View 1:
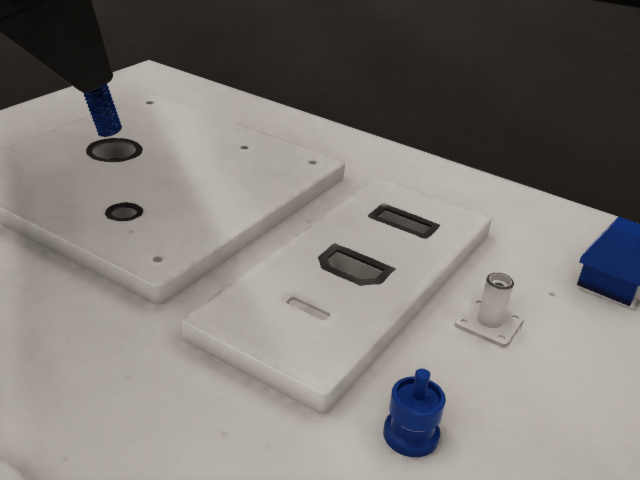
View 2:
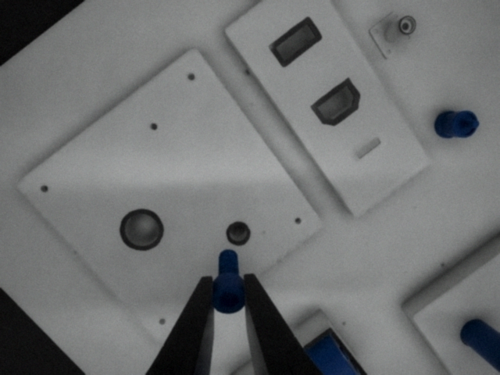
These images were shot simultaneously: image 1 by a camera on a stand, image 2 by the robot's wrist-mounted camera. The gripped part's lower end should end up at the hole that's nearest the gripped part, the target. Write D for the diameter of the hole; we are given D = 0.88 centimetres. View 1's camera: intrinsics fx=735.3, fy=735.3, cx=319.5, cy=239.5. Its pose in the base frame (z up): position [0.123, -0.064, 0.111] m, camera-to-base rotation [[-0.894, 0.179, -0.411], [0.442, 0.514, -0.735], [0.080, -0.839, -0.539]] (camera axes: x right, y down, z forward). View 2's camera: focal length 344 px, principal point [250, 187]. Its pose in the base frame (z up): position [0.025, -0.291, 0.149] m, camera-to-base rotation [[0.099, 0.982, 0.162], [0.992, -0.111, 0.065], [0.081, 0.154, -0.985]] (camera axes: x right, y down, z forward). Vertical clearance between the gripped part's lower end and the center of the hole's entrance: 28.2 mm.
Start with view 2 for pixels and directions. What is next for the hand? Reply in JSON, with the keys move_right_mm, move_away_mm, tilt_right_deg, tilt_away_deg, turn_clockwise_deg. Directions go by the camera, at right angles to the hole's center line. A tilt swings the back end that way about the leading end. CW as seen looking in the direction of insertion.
{"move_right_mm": 6.0, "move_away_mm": -1.3, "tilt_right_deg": 1, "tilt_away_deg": -13, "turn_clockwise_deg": 0}
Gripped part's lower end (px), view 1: [110, 131]
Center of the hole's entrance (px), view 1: [124, 211]
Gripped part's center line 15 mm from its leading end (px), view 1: [96, 90]
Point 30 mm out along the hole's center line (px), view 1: [118, 133]
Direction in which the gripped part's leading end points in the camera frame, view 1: [0.13, 0.79, 0.60]
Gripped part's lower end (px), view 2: [228, 256]
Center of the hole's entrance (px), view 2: [238, 233]
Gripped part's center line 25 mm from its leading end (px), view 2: [229, 293]
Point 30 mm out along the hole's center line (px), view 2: [241, 253]
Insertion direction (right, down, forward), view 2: [-0.08, -0.15, 0.98]
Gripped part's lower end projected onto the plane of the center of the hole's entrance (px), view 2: [227, 237]
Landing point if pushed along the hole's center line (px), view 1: [116, 204]
